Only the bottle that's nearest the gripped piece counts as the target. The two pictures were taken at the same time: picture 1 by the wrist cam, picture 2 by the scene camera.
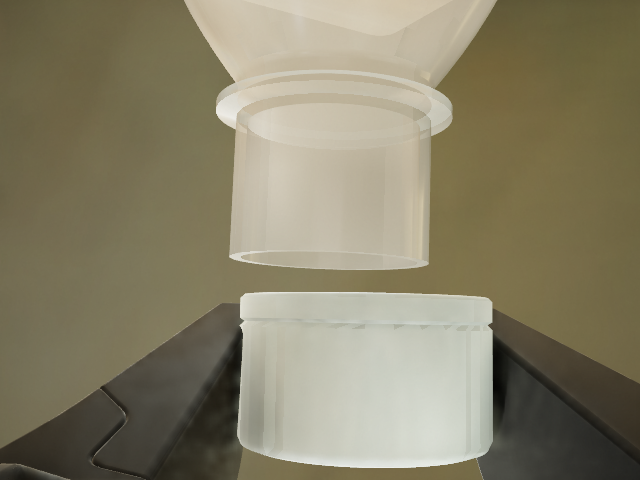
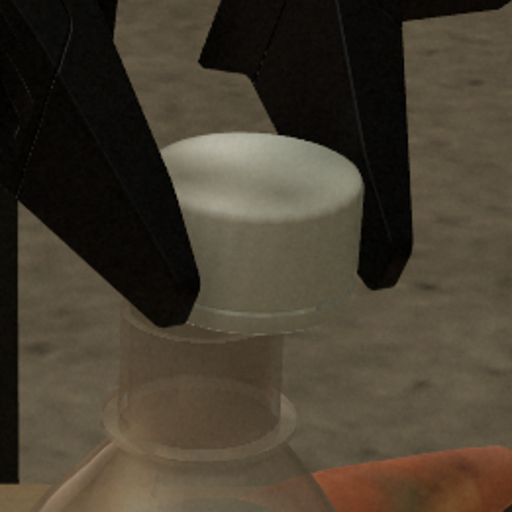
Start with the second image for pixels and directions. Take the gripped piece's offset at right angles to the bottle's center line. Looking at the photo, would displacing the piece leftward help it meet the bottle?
Yes

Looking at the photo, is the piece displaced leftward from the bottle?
No

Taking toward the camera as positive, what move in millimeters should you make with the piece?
-1 mm

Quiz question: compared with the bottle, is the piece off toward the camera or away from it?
Toward it

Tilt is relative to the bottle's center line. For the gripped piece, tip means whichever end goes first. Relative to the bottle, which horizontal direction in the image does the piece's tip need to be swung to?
Right

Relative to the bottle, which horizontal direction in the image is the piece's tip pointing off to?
Left
